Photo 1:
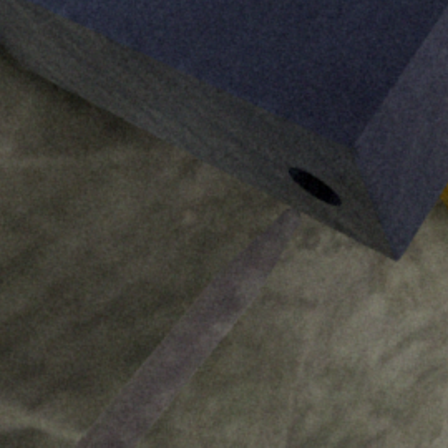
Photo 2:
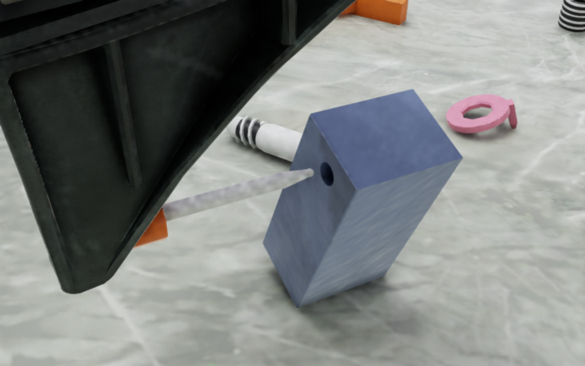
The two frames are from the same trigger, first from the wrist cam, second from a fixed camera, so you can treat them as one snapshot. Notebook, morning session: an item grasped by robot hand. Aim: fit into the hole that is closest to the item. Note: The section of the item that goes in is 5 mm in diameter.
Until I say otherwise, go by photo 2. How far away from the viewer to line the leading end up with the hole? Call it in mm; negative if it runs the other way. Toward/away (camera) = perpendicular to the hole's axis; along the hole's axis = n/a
0

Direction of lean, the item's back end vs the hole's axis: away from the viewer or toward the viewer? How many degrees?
5° away

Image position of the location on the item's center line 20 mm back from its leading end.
(252, 188)

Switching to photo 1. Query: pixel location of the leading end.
(297, 211)

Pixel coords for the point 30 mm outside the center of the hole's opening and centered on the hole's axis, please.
(167, 402)

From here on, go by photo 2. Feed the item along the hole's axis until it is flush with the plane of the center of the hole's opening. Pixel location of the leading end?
(324, 168)

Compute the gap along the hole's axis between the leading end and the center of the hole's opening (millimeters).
4

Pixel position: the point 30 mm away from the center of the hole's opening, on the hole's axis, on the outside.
(238, 199)

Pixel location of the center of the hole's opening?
(326, 174)

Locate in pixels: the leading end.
(313, 171)

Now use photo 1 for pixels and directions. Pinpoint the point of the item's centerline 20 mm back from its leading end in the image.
(186, 347)

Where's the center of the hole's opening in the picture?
(314, 186)

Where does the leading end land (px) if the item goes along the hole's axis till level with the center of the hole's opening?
(316, 183)

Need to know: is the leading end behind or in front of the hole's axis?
In front

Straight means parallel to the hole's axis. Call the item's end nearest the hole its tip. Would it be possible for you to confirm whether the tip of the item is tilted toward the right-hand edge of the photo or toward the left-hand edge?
It is tilted toward the right-hand edge.
